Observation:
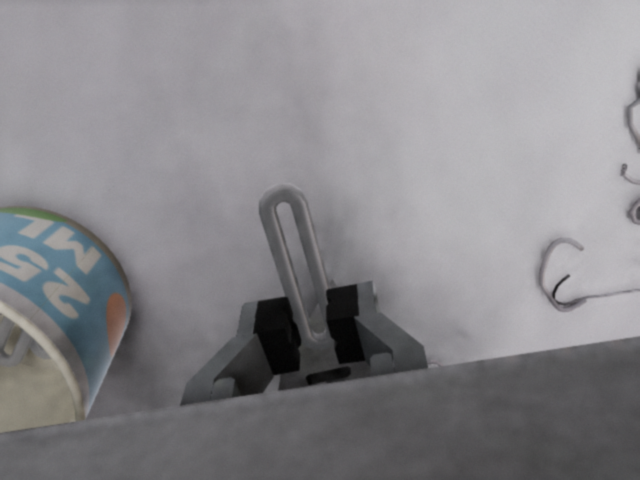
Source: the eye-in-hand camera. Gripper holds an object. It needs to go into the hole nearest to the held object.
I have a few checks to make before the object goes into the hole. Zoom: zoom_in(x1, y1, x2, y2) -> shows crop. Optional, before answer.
zoom_in(210, 200, 440, 430)
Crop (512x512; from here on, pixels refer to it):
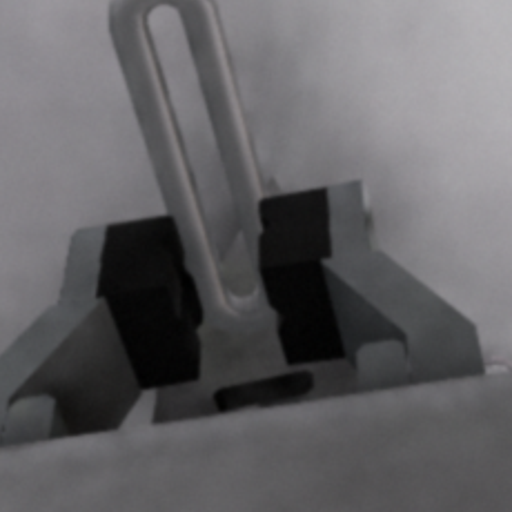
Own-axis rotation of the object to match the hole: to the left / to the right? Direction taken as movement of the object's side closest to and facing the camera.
left
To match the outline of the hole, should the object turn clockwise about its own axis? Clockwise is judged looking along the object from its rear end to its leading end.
yes
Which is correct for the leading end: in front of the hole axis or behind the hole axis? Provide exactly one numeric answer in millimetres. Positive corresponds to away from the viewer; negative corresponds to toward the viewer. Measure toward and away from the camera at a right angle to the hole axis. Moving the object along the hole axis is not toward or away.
4.6
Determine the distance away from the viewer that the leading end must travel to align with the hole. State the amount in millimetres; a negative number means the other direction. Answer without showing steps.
-4.6
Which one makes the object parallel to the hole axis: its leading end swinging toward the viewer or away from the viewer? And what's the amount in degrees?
toward, 5 degrees
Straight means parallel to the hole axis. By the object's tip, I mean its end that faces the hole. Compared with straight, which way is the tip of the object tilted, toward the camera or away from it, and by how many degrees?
Away from the camera, 5°
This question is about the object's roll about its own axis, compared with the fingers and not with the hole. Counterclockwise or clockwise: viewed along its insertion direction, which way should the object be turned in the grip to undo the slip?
It should be turned clockwise in the grip.
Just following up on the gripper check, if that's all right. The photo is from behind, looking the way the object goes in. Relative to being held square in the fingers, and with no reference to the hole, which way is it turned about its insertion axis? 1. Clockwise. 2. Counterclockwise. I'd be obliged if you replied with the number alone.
2
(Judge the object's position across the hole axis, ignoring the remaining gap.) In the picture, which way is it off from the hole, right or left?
right
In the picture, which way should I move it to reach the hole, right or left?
left
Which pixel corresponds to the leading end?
(254, 327)
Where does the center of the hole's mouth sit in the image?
(262, 391)
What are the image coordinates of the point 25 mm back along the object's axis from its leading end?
(214, 192)
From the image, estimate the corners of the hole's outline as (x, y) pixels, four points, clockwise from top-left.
(213, 389), (313, 368), (313, 392), (210, 413)
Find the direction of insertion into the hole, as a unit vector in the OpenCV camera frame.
[0.29, 0.86, 0.41]
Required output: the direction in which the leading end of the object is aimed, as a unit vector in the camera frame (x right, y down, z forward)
[0.22, 0.84, 0.49]
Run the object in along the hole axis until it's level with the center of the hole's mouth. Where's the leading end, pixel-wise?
(269, 367)
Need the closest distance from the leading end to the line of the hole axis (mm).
5.1 mm
